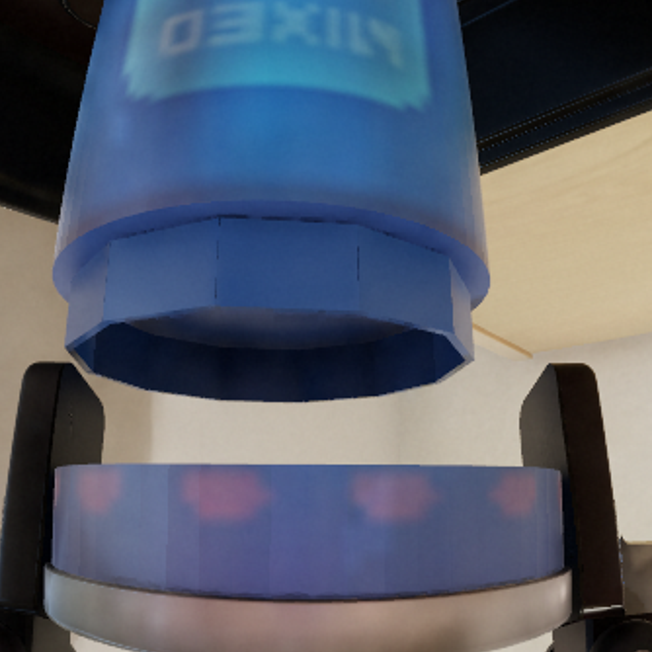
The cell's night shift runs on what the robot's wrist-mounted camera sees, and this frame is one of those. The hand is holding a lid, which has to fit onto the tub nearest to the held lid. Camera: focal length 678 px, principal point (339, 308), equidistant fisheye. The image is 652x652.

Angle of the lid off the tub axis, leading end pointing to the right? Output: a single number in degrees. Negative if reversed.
1

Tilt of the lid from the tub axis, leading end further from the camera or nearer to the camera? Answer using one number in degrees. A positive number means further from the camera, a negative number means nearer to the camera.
0

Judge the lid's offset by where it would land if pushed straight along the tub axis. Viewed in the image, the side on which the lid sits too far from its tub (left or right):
Right

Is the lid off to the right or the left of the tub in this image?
The right

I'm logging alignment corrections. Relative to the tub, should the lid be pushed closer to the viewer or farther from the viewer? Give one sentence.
It should be pushed farther from the viewer.

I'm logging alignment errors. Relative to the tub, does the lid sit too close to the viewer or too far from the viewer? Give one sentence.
It sits too close to the viewer.
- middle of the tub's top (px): (269, 369)
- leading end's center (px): (308, 482)
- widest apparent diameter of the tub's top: 403 px
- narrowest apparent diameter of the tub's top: 92 px
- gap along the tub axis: 18.8 mm
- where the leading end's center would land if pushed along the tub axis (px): (307, 359)
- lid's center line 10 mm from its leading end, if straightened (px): (308, 549)
